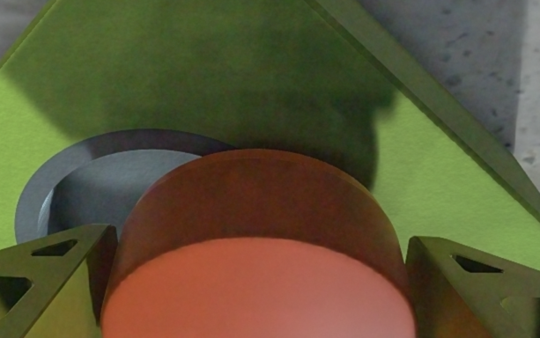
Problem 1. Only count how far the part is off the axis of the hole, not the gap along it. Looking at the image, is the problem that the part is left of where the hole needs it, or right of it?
It's right of it.

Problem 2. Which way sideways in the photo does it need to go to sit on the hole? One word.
left

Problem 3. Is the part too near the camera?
Yes
